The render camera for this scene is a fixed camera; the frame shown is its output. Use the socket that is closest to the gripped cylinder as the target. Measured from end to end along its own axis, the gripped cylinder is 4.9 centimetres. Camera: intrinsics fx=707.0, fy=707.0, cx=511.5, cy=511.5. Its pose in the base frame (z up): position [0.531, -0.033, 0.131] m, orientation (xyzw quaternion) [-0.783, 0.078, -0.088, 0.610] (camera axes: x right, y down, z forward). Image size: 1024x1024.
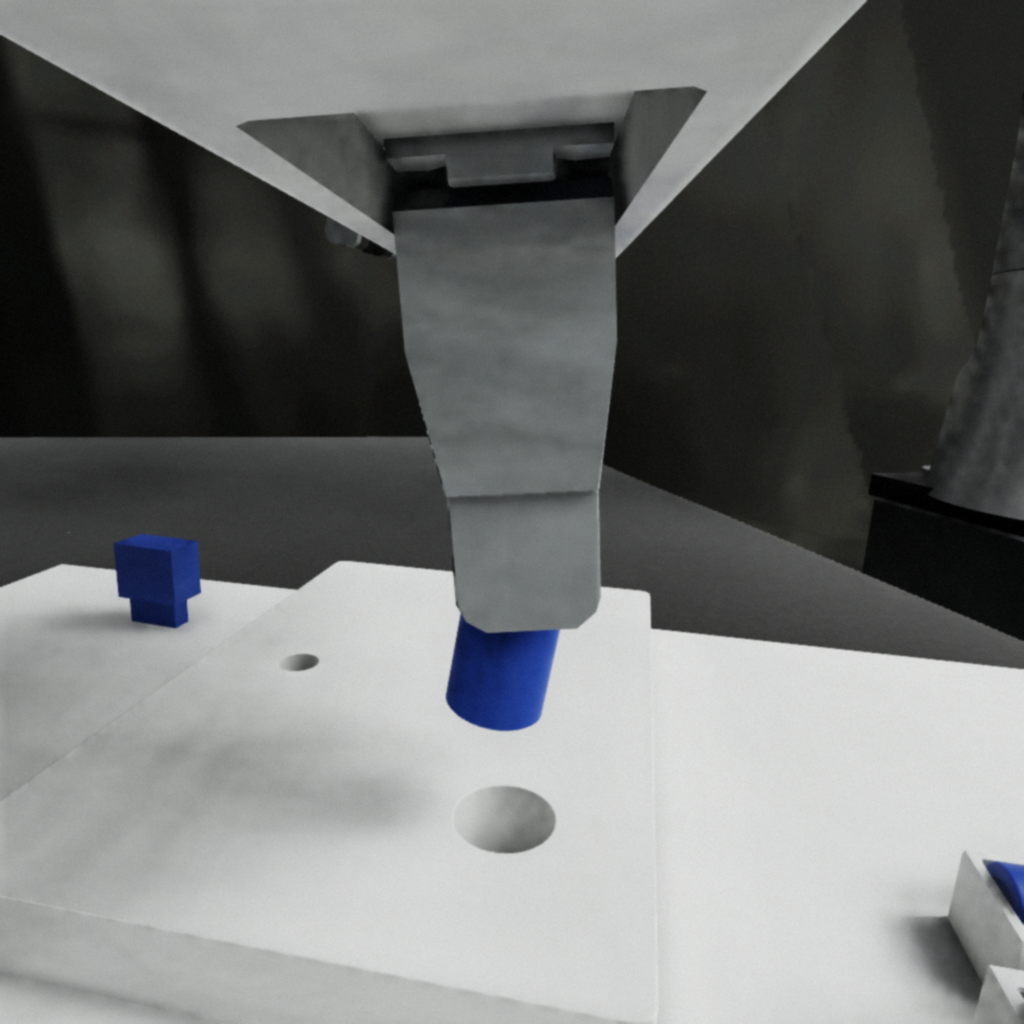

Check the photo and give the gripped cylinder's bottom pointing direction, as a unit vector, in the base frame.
[-0.14, 0.04, -0.99]
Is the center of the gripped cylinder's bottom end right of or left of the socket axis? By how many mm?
left, 2.5 mm
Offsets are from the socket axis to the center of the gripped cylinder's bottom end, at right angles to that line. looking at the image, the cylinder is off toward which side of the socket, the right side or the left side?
the left side
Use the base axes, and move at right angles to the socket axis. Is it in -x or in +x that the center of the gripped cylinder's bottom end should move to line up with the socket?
+x
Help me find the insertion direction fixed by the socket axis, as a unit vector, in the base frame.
[0.00, 0.00, -1.00]
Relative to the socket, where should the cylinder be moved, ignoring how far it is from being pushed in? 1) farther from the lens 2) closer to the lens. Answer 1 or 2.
2
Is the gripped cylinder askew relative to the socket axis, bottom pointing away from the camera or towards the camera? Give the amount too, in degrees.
away, 0.5°
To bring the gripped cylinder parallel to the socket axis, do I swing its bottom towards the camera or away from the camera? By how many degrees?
towards, 0.5°
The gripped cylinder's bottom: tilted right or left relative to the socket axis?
left
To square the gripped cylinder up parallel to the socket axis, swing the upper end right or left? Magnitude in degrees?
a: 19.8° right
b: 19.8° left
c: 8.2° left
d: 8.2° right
c
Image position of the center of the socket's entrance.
[504, 816]
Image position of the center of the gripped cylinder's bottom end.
[493, 705]
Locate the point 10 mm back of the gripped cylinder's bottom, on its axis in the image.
[504, 649]
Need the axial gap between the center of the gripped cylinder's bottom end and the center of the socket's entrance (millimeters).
18.9 mm
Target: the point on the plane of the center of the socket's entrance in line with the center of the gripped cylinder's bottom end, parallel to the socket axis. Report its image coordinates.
[489, 806]
